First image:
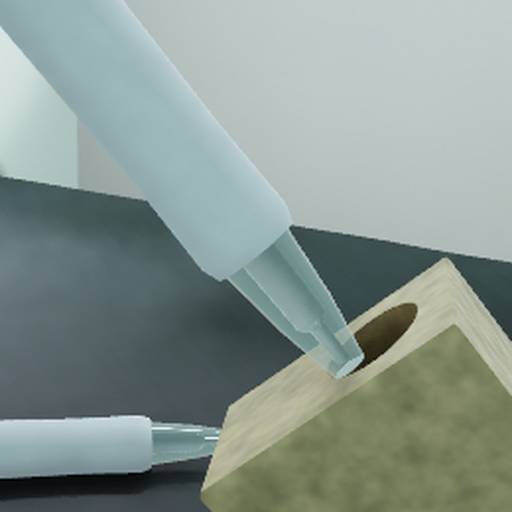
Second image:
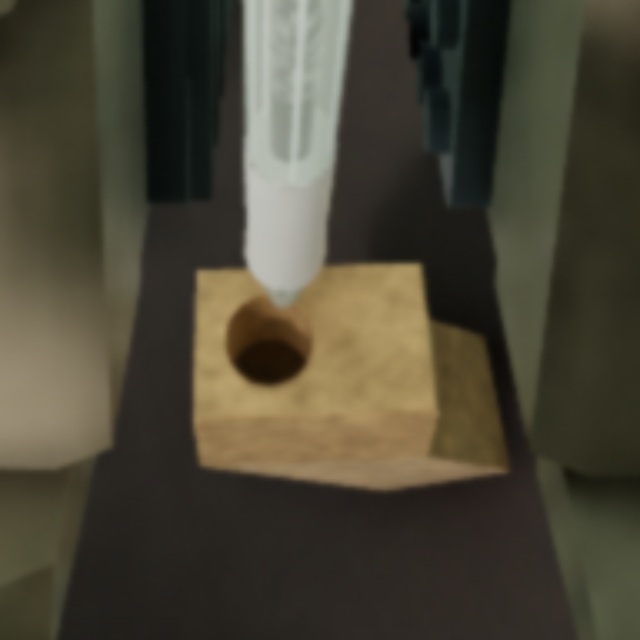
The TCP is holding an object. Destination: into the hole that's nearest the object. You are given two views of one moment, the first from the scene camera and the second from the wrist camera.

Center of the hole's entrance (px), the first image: (372, 339)
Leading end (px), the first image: (349, 366)
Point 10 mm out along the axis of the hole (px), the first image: (320, 276)
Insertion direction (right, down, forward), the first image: [0.60, 0.73, 0.31]
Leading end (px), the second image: (283, 294)
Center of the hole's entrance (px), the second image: (269, 339)
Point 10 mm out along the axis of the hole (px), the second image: (268, 313)
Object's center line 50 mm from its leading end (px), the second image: (289, 159)
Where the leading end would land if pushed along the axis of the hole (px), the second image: (283, 297)
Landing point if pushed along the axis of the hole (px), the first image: (354, 372)

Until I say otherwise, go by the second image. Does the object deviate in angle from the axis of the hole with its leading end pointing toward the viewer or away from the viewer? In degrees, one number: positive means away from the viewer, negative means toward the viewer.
4

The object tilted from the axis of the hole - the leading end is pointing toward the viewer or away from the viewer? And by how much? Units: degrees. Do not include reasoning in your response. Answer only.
Away, 4°

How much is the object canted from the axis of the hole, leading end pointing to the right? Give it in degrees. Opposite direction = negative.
-1

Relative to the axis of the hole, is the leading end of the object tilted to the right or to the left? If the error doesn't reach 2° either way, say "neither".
neither

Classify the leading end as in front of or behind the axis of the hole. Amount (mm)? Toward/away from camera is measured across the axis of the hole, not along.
Behind, 6.5 mm
